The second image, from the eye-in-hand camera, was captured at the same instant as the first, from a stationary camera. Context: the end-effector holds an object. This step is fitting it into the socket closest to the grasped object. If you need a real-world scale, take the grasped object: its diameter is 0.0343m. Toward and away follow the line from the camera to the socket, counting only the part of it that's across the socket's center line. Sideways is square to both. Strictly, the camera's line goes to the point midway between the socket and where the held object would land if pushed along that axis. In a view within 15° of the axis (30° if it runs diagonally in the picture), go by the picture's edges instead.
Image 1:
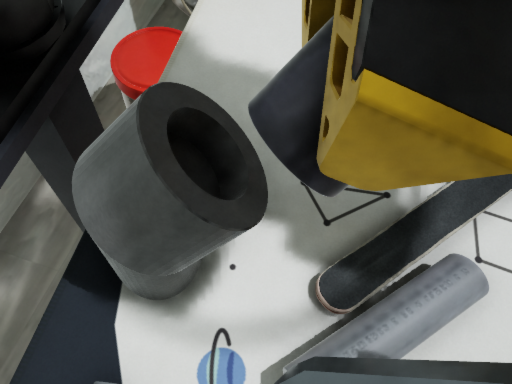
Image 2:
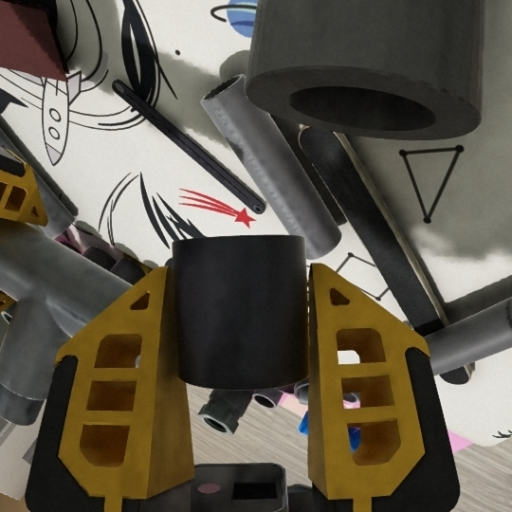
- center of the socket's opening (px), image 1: [210, 152]
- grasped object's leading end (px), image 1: [293, 148]
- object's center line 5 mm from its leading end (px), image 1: [307, 135]
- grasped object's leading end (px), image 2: [238, 239]
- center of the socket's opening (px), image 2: [361, 111]
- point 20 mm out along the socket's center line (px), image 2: [352, 187]
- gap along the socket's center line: 37 mm
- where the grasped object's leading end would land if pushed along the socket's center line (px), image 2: [259, 99]
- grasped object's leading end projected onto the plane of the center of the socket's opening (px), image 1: [203, 209]

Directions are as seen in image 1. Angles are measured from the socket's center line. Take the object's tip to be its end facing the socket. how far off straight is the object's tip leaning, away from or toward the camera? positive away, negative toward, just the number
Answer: -9°

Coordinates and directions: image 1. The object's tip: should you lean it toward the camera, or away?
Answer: away

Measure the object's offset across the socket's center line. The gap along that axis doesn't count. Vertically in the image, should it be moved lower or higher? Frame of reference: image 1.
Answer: Higher

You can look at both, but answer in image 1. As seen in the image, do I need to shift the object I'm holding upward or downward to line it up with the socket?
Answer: upward

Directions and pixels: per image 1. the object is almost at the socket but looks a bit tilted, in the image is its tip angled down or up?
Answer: its tip is angled down.

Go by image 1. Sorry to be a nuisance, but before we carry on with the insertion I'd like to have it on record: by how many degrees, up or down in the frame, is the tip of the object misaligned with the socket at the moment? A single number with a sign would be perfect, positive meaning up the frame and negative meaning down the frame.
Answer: -7°

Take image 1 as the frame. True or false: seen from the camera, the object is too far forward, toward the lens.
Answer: True

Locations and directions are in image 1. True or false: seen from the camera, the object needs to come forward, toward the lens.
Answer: False
